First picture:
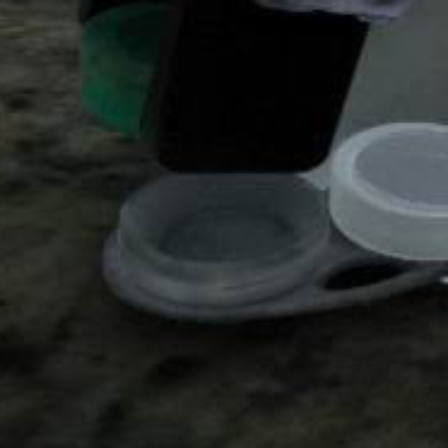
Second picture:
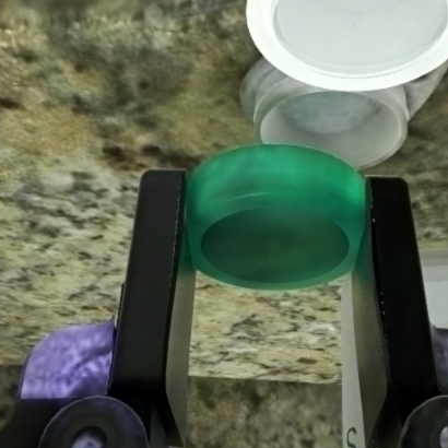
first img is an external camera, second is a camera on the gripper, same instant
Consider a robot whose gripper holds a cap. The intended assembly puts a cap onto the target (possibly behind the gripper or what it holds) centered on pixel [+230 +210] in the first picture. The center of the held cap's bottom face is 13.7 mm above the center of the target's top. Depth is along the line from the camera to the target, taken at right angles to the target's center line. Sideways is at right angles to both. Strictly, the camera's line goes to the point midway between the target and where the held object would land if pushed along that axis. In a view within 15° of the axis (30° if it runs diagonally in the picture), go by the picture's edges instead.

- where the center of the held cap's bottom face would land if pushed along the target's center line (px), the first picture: [212, 177]
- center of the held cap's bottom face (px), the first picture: [210, 100]
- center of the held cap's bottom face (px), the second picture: [275, 201]

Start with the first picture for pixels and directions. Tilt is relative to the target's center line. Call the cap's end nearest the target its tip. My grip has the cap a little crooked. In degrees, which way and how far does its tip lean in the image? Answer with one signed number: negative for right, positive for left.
6.1°
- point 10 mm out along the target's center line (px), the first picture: [230, 153]
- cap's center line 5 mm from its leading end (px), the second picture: [275, 226]
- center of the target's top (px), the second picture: [330, 135]

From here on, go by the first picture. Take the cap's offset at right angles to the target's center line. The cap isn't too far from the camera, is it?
Yes, it is.
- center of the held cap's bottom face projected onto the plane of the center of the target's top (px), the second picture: [277, 131]
